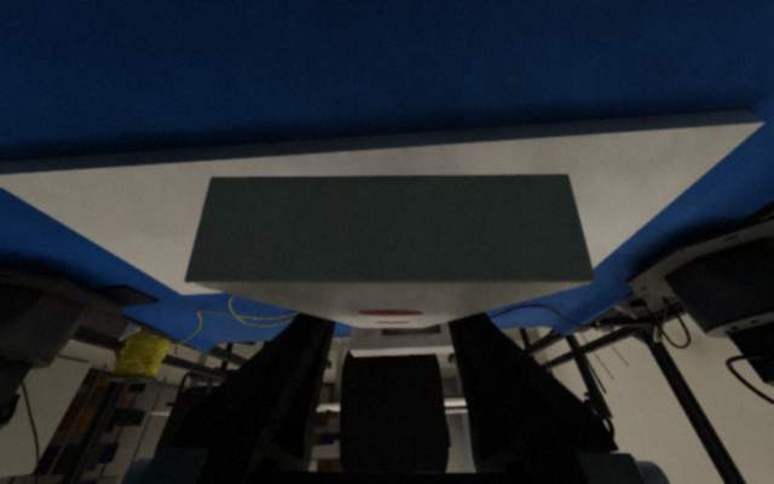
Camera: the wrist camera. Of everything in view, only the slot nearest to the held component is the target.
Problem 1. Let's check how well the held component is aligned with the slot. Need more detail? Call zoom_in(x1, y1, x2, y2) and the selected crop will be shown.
zoom_in(200, 90, 510, 400)
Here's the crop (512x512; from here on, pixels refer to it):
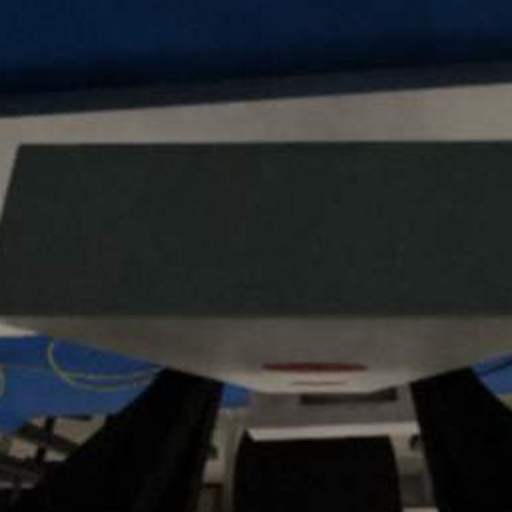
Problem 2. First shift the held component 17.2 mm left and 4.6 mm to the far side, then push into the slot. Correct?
No. That move goes the wrong way. Tilt the held component's rear end 15° to the far side, pivoting on its leading end. Twist it 2° counterclockwise, as seen from its rear end. Move the held component 17.2 mm right and 4.6 mm to the far side. Then guide it straight in.
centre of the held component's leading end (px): (317, 377)
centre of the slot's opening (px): (346, 385)
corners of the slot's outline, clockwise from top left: (298, 371), (393, 367), (398, 401), (298, 405)
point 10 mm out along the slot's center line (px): (347, 380)
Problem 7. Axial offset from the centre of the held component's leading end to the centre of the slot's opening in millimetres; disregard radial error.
Unclear from this far: probably 2 to 31 mm. A closer look would settle it.
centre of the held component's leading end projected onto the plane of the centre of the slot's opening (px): (318, 392)
